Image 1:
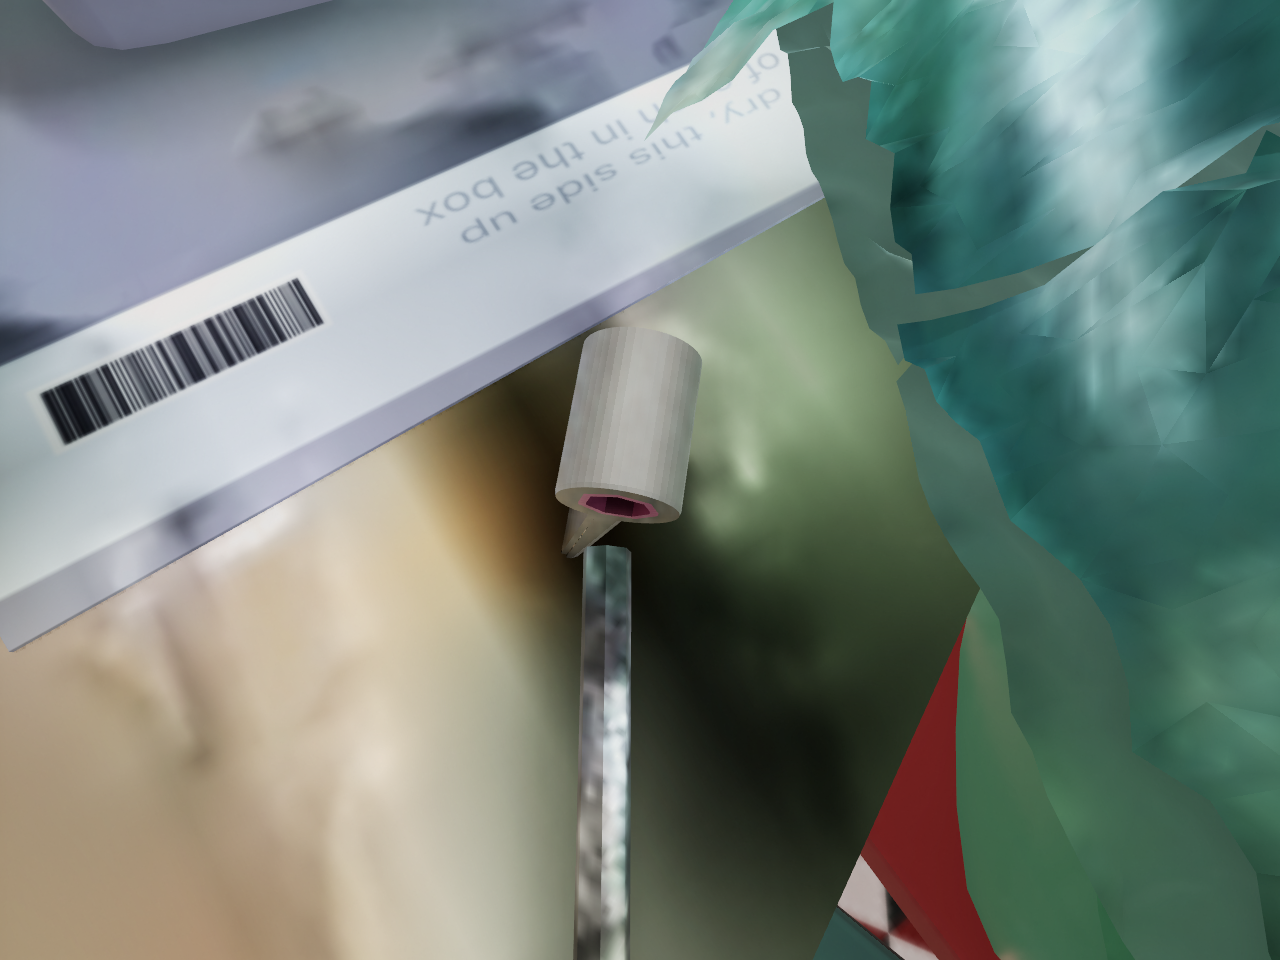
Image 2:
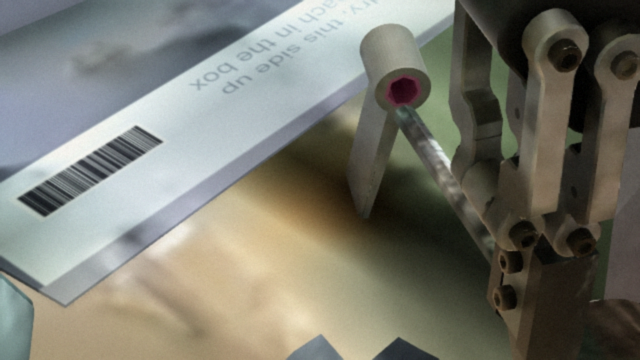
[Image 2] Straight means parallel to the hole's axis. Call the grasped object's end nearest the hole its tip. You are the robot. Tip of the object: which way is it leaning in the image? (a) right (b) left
b
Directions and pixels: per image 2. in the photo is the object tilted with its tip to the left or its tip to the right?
left
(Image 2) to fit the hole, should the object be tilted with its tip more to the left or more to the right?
right
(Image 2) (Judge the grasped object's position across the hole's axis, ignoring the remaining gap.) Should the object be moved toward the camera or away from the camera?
toward the camera
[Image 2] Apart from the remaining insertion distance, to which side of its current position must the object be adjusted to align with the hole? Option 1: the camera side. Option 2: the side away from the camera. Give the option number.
1
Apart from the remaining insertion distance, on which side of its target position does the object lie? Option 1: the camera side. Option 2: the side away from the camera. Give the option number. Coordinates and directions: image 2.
2
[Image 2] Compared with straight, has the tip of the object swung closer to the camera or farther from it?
closer
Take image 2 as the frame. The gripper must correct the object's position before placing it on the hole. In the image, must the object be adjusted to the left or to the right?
To the right
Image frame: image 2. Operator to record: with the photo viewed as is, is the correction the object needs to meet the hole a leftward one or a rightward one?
Rightward
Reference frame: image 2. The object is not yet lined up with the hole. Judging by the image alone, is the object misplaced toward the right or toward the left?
Toward the left
